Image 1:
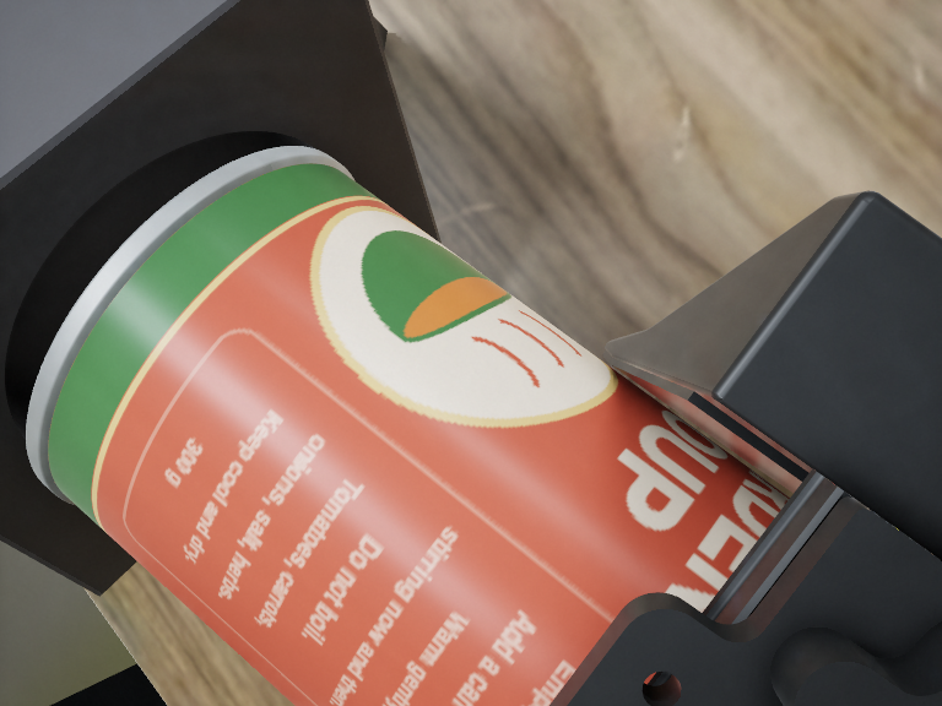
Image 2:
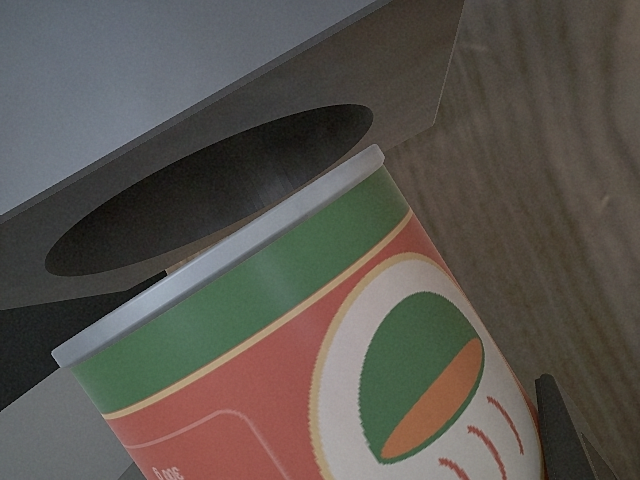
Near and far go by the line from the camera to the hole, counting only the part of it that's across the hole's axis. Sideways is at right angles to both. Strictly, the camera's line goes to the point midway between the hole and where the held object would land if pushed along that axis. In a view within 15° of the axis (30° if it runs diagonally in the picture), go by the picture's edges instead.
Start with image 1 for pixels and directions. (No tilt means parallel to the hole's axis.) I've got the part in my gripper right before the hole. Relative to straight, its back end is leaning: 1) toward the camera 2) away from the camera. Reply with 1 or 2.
2

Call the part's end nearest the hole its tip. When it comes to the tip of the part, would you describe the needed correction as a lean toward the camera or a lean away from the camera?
Away

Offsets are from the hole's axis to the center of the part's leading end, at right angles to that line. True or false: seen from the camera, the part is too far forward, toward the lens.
True
